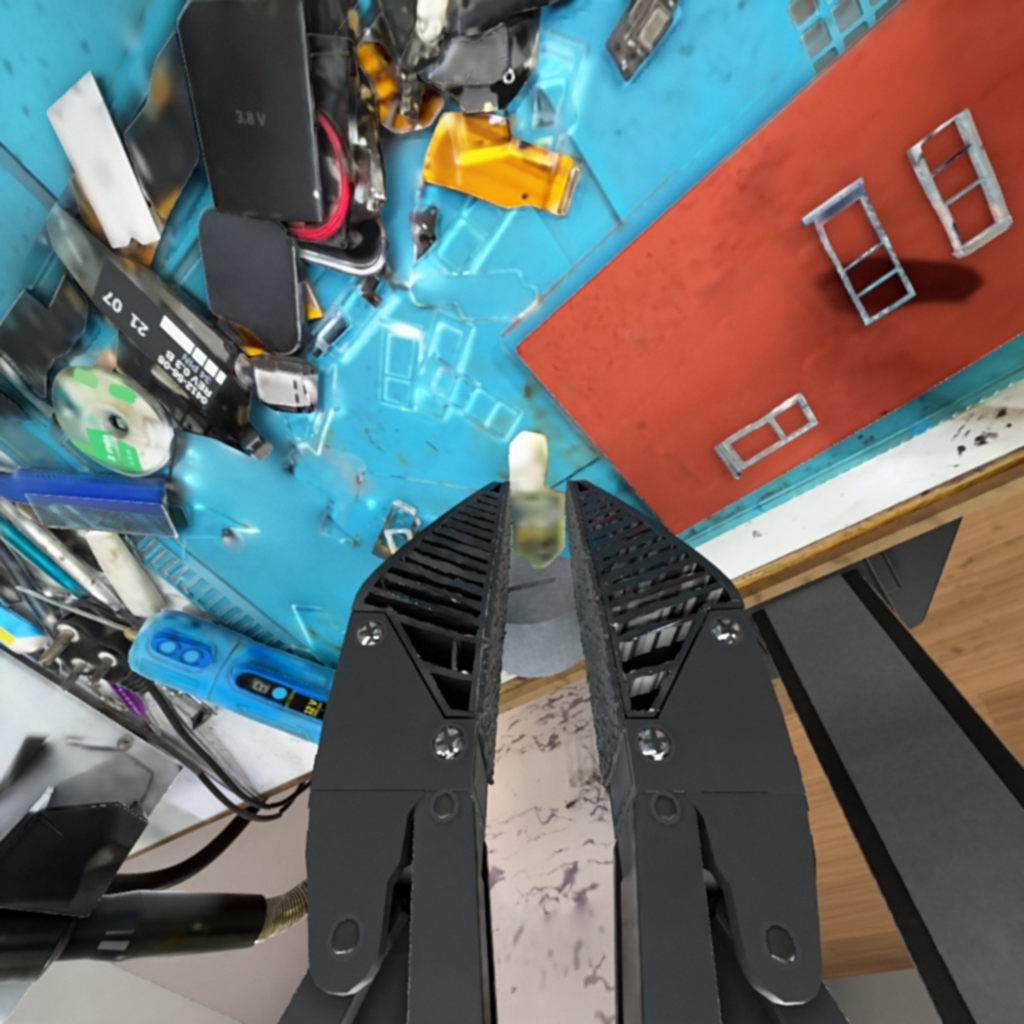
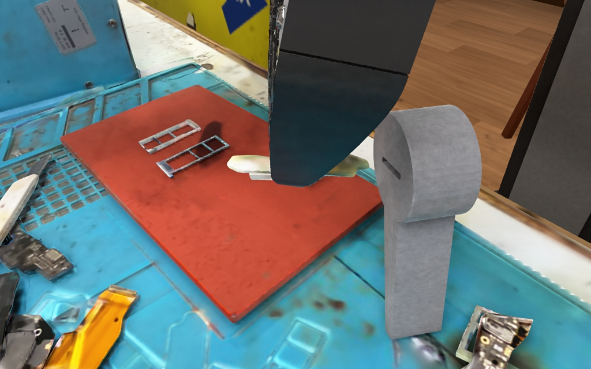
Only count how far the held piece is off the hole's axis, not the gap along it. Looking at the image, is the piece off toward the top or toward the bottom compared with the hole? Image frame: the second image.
It's off toward the top of the image.
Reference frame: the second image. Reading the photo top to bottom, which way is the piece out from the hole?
Toward the top
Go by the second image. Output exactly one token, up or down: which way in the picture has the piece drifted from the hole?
up
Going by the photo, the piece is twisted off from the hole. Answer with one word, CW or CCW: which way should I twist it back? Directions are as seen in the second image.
CCW
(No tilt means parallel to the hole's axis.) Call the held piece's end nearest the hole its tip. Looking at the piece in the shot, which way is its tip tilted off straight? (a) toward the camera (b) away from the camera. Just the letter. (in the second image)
b
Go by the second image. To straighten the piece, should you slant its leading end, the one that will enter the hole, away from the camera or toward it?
toward
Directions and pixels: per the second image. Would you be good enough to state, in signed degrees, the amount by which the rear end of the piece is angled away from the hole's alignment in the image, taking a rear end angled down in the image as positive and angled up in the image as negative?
-5°
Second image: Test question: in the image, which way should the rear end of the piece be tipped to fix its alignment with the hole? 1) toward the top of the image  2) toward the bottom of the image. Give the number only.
2
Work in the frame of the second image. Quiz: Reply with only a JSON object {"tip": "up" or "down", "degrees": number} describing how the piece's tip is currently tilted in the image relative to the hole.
{"tip": "down", "degrees": 5}
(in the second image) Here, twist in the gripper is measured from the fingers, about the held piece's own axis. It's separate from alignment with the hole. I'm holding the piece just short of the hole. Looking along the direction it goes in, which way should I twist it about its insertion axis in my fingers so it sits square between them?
Clockwise
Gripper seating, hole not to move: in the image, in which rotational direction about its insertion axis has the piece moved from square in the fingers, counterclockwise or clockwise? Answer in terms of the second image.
Counterclockwise
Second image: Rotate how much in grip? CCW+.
-3°
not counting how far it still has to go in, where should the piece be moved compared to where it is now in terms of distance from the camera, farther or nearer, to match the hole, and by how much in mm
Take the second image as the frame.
nearer, 4 mm
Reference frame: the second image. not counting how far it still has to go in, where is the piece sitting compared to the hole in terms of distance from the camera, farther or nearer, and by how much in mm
farther, 4 mm
